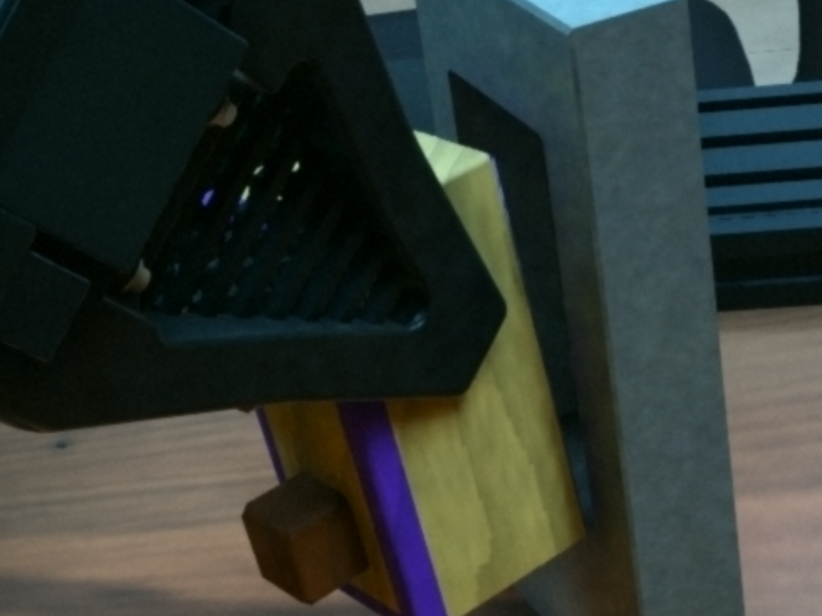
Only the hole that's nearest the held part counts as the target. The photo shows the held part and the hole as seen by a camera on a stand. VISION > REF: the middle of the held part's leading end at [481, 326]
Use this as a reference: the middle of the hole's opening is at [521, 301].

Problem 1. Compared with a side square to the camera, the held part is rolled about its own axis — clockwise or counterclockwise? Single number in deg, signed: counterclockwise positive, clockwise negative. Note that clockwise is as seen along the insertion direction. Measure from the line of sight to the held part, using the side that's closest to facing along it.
-31
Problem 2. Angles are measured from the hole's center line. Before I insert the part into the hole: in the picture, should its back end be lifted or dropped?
Lifted
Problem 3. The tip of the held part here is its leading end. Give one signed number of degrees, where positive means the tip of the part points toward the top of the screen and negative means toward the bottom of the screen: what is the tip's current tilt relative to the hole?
10
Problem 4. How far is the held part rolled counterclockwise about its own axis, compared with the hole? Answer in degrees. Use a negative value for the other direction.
+3
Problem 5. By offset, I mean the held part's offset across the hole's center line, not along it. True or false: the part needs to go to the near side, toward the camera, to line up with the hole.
False
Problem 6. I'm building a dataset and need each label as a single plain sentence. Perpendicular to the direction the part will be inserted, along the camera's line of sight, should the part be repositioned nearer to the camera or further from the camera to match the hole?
It should be repositioned further from the camera.
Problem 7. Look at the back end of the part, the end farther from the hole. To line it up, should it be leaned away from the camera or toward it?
Away
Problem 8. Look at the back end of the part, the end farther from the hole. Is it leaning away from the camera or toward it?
Toward it
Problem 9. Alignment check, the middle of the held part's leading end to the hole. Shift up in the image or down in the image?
up
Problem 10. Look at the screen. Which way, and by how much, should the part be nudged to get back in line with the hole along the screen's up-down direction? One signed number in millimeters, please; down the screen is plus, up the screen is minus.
-1.5 mm
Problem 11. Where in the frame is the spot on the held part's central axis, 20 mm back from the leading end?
[372, 388]
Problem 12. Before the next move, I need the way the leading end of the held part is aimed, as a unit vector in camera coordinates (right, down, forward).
[0.77, -0.45, 0.46]
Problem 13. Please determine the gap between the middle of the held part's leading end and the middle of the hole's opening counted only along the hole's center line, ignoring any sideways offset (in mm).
7.5
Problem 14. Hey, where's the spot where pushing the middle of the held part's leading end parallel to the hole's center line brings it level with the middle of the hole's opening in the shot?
[527, 310]
